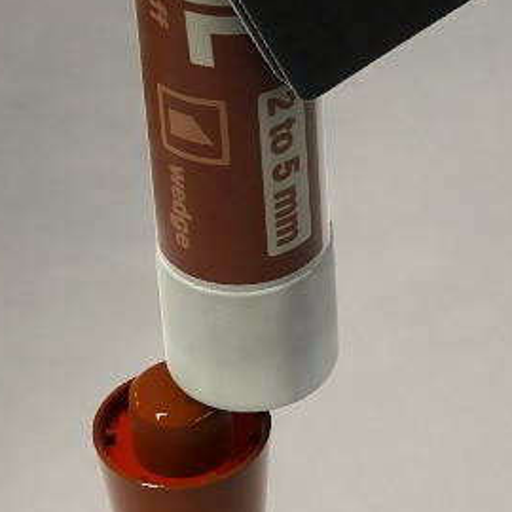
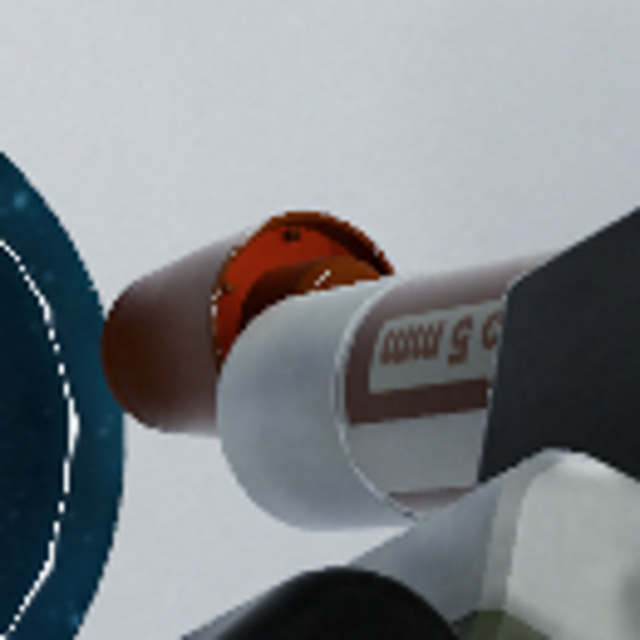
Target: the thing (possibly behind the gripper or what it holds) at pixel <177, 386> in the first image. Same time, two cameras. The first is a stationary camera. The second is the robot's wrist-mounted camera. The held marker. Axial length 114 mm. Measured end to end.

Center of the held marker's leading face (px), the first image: (252, 353)
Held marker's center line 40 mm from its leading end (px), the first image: (230, 50)
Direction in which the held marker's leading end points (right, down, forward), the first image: [0.06, 0.72, 0.70]
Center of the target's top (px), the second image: (352, 320)
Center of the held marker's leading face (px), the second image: (318, 412)
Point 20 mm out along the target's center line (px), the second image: (506, 293)
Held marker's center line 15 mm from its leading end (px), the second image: (429, 398)
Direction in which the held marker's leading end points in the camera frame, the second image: [-0.63, 0.14, 0.77]
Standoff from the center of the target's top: 1 mm
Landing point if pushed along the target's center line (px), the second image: (308, 414)
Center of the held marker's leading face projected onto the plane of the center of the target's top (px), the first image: (253, 363)
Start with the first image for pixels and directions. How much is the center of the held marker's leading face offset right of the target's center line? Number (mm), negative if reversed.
8
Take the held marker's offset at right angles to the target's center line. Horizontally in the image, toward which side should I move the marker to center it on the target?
The left.
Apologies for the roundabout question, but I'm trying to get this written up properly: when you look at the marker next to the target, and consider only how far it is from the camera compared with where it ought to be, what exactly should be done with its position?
Move it closer to the camera
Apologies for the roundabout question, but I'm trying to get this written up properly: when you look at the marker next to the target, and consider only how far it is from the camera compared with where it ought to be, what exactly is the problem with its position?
It's too far from the camera
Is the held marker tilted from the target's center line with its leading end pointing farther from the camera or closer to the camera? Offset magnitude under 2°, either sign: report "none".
none
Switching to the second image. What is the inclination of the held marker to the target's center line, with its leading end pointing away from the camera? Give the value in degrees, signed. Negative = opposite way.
1
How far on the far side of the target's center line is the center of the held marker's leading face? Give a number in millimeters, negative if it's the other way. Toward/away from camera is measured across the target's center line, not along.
-5
